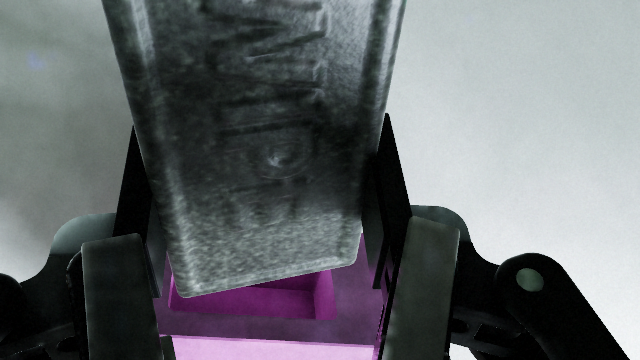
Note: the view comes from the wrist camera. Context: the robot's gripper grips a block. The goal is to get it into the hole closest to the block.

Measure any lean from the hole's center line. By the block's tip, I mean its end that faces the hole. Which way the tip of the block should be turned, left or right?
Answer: It should be turned to the left.

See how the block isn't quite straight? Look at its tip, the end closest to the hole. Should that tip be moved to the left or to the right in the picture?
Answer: Left

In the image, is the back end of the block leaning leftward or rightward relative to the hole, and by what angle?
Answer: Leftward, 7.6°

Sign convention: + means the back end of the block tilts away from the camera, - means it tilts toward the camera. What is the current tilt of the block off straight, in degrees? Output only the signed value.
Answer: -13.1

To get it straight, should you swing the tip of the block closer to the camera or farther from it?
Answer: closer

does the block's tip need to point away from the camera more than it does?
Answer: no

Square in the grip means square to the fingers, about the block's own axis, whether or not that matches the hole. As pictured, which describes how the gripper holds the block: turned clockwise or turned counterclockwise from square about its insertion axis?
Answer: It's held turned counterclockwise from square.

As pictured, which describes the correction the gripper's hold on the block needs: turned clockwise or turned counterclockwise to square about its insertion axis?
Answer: It needs to be turned clockwise.

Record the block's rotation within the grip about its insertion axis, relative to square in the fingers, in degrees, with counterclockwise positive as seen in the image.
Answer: +10.6°

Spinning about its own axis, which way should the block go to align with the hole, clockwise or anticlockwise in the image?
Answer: It should go clockwise.

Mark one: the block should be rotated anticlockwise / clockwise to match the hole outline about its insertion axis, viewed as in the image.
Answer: clockwise

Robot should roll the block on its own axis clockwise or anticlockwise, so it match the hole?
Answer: clockwise

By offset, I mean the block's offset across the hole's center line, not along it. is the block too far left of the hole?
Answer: yes

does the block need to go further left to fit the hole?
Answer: no

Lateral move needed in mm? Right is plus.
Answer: 1 mm

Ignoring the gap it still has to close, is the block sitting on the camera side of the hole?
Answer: Yes

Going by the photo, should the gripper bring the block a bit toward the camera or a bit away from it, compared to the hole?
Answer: A bit away from the camera, 4 mm.

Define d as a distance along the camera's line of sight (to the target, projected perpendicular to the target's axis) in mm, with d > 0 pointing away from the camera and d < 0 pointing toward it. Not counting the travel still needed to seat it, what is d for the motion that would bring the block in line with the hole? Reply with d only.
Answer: 4
